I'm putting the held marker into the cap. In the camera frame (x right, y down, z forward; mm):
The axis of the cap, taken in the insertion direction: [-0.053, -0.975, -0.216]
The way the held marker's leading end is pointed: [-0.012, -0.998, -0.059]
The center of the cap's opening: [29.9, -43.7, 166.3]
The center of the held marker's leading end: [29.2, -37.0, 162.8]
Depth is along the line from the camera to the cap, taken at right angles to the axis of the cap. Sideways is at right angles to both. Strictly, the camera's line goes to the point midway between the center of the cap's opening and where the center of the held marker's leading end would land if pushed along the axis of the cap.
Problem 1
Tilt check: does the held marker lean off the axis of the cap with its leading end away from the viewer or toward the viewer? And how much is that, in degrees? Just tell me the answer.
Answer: 9 degrees away
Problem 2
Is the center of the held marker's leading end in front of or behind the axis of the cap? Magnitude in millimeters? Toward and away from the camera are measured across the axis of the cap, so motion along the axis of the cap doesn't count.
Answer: 5.0 mm in front
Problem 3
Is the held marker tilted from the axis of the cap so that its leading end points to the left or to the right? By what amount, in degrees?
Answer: 1 degree right
